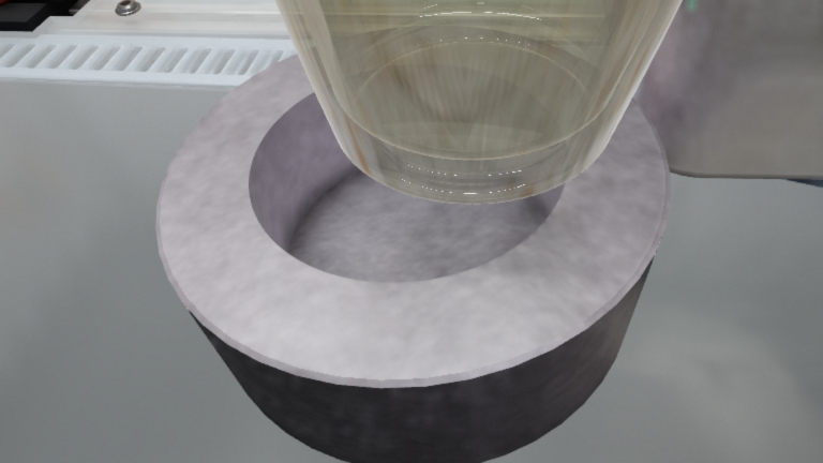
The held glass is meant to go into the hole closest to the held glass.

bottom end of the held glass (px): [470, 109]
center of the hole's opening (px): [405, 153]
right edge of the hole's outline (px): [565, 140]
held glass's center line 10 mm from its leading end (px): [471, 65]
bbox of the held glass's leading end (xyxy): [334, 37, 613, 208]
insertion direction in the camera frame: [0.09, 0.65, 0.75]
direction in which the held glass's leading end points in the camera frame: [0.06, 0.66, 0.75]
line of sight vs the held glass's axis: 54°
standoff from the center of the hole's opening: 13.8 mm
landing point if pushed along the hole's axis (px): [471, 161]
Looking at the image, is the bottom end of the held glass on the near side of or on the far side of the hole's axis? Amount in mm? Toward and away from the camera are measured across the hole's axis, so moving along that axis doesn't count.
near side, 4.2 mm
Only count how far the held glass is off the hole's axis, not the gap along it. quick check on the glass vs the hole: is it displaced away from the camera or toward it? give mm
toward the camera, 4.2 mm
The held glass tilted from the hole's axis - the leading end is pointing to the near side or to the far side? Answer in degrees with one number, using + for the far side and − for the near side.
-1
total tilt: 2°
